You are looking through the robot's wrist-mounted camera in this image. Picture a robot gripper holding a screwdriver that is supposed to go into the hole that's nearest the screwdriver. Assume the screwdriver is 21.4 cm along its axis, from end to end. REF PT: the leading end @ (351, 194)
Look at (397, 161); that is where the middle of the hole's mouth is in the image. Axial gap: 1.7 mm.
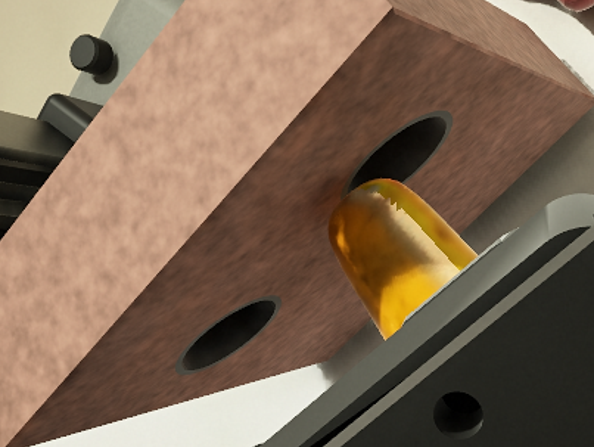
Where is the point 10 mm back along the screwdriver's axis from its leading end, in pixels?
(382, 234)
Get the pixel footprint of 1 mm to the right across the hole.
4.9
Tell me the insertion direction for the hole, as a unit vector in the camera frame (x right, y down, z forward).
[-0.59, -0.75, 0.29]
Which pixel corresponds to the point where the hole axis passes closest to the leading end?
(402, 167)
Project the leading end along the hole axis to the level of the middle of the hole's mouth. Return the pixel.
(346, 188)
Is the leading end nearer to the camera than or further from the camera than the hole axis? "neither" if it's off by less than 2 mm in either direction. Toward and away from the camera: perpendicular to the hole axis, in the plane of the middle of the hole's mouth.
nearer
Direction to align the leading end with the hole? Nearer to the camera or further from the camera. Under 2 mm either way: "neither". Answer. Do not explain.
further
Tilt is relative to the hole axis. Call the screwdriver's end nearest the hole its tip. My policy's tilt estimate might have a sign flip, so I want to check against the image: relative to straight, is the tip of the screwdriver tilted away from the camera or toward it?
The tip is tilted toward the camera.
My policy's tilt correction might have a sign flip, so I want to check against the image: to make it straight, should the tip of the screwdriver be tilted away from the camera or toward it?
The tip should be tilted away from the camera.
